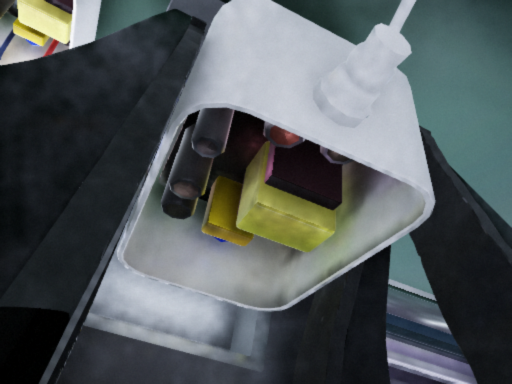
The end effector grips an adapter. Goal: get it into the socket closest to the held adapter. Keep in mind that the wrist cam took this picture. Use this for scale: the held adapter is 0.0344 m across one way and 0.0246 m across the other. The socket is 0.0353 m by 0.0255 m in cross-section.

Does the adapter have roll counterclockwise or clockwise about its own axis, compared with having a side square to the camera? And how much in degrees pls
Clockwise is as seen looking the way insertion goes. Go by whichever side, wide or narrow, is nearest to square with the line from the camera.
22° counterclockwise
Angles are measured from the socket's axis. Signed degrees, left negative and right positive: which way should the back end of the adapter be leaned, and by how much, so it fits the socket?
-3°
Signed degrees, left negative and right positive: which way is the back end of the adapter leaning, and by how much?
+3°
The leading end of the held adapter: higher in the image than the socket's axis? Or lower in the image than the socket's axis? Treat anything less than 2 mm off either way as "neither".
higher
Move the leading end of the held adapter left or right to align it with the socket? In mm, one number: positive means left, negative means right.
3.9
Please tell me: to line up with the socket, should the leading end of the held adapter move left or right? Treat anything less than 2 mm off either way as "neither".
left
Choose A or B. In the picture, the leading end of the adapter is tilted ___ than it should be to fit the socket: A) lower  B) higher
A
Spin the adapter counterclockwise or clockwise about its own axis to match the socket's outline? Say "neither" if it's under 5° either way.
neither
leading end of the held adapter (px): (209, 241)
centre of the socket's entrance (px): (185, 272)
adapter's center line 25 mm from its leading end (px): (259, 178)
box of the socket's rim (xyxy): [76, 192, 271, 356]
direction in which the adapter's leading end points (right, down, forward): [-0.42, 0.51, 0.75]
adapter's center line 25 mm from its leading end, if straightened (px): (252, 193)
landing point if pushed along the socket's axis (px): (205, 245)
